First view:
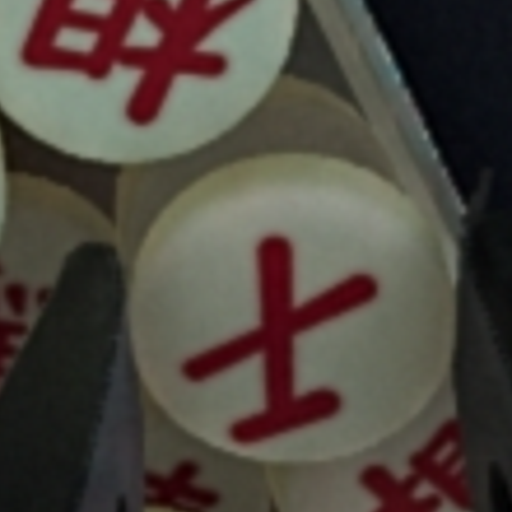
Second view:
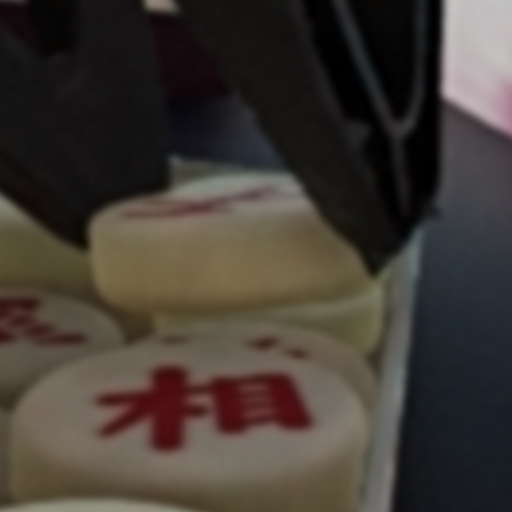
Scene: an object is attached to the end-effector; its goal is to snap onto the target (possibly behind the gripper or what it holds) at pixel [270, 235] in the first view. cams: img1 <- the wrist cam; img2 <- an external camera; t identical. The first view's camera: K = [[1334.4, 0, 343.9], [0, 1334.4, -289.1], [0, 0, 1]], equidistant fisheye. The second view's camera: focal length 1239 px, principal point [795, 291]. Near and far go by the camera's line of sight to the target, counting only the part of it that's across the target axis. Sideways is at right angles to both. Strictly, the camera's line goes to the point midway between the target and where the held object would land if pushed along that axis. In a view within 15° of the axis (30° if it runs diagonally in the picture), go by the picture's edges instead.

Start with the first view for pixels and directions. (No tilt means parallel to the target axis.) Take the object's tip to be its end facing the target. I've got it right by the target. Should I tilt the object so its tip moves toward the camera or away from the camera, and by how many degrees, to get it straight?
Tip toward the camera, 7.8°

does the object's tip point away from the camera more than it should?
yes

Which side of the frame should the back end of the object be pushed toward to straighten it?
Right

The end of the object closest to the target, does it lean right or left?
It leans right.

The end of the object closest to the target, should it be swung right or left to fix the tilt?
It should be swung left.
